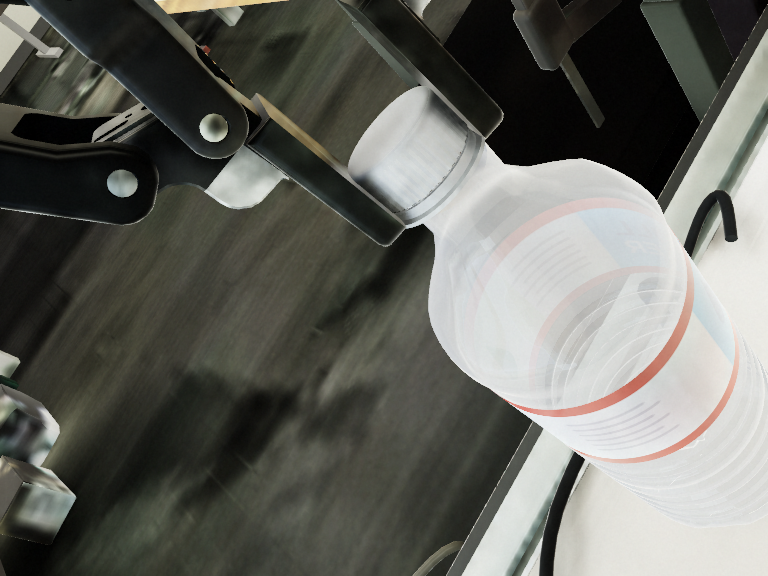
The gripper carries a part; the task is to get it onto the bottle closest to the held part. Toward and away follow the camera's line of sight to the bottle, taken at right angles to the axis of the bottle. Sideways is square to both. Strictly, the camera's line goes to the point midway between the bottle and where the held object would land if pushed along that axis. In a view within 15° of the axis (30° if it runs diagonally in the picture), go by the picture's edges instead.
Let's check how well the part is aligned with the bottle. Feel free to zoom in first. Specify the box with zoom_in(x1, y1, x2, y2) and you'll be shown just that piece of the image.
zoom_in(350, 80, 550, 280)
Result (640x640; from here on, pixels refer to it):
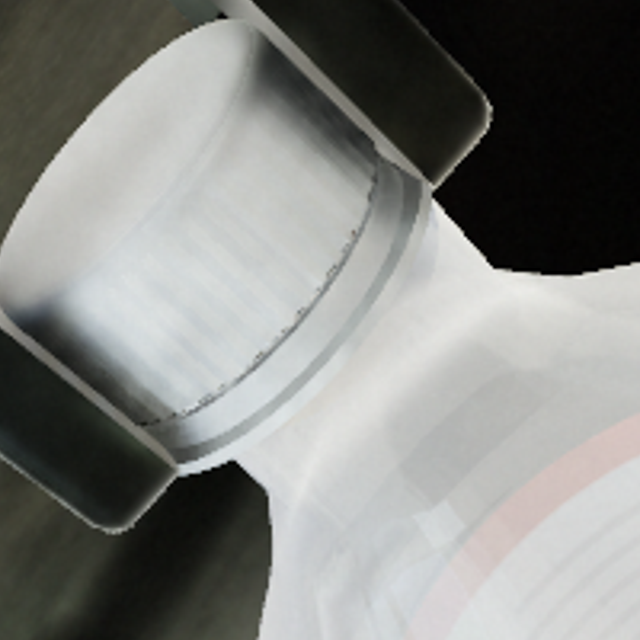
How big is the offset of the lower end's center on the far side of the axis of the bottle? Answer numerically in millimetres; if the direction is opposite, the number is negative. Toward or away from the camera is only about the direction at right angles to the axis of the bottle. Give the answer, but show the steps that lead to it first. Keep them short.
Lower end at (284,317), bottle at (391,394)
Gap along the axis ≈ 12.1 mm
Pushed straight on, it lands at (378,411)
Its miss has a component of 3.1 px towards the camera
Scale that way ≈ 8.96 px/mm
Offset = 3.1 / 8.96 = 0.3 mm
Answer: -0.3
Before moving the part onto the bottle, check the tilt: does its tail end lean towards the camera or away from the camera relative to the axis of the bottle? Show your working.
Lower end at (284,317)
10 mm back along its center line: (181,225)
If it were straight, that would be at (199,231)
The difference has a component of 20.9 px away from the camera
At about 8.43 px/mm, that's 20.9 / 8.43 = 2.5 mm
Its tail end leans asin(2.5 / 10) = 14° that way, so its lower end points towards the camera
Answer: away
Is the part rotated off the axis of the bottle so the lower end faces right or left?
right
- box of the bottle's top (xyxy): [258, 257, 537, 534]
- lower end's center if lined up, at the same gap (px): (298,298)
